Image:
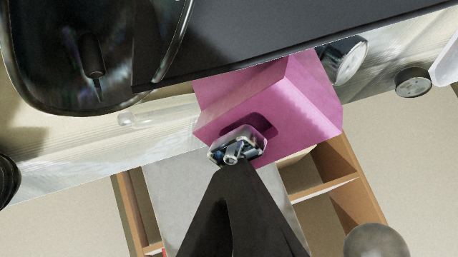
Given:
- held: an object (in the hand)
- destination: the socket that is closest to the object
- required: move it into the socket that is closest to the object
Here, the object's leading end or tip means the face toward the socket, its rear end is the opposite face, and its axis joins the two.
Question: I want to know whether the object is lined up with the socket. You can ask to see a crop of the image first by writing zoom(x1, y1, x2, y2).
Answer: zoom(180, 90, 300, 210)
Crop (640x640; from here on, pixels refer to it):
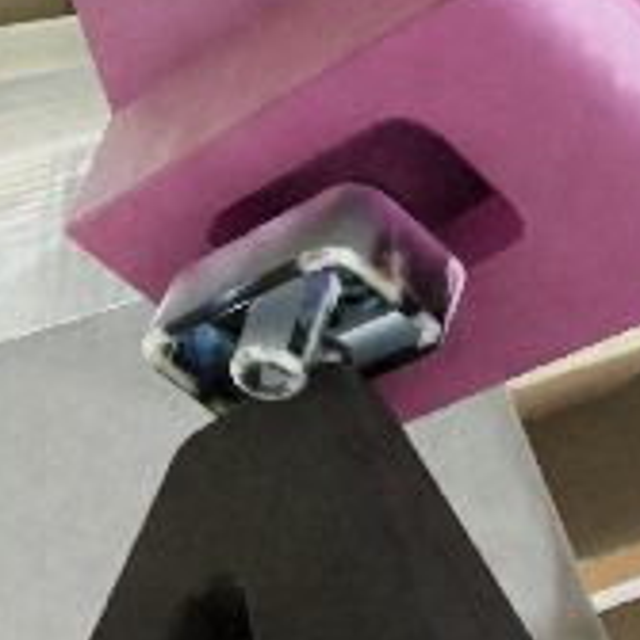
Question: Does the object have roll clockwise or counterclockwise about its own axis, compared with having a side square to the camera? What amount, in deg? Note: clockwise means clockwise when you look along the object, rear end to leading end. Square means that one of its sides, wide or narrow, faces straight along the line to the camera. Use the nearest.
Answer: Clockwise, 35°
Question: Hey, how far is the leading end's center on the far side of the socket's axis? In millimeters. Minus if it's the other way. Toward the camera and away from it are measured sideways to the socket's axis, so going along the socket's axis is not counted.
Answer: 2.5
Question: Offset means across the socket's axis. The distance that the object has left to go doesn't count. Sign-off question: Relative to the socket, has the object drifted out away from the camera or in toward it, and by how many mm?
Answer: Out away from the camera, 2.5 mm
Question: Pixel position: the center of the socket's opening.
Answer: (362, 231)
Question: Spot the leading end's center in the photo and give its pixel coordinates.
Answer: (315, 268)
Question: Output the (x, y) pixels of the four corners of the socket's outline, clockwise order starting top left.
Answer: (186, 230), (405, 105), (549, 233), (324, 340)
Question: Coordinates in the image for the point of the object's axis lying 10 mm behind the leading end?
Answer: (281, 392)
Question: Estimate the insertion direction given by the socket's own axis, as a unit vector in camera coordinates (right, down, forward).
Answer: [0.24, -0.71, 0.66]
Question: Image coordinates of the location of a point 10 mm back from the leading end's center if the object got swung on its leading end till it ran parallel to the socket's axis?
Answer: (277, 390)
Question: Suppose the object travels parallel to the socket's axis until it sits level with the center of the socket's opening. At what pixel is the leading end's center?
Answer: (322, 246)
